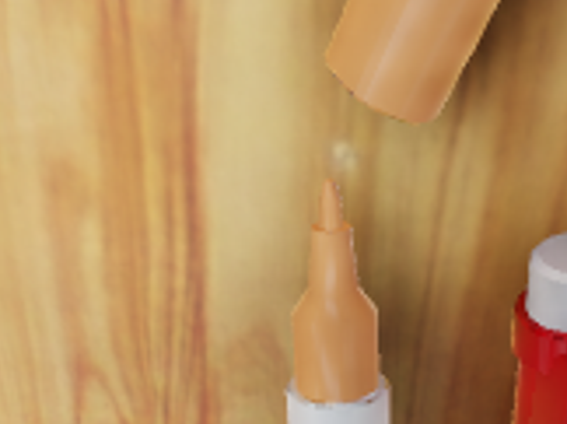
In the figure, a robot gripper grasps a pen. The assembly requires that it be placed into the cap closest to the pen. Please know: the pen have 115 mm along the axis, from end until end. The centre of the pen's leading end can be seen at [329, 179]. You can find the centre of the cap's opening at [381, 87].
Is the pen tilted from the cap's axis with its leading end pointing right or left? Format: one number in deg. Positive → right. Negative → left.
-28

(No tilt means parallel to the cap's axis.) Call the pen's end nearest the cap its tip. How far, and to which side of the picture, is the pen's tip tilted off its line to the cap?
28° to the left

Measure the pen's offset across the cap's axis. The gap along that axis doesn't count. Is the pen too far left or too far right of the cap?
left

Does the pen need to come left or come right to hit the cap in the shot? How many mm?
Right, 0.8 mm

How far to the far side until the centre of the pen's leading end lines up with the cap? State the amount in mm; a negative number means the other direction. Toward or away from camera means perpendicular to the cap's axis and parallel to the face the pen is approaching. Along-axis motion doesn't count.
0.8

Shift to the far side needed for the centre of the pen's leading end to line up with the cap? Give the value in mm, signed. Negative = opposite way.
0.8

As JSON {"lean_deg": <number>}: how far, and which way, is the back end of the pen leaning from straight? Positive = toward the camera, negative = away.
{"lean_deg": 8}

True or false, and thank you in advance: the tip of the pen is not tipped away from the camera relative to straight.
False

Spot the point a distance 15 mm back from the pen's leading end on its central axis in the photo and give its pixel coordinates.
[334, 312]

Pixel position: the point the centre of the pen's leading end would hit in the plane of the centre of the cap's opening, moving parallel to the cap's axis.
[373, 86]
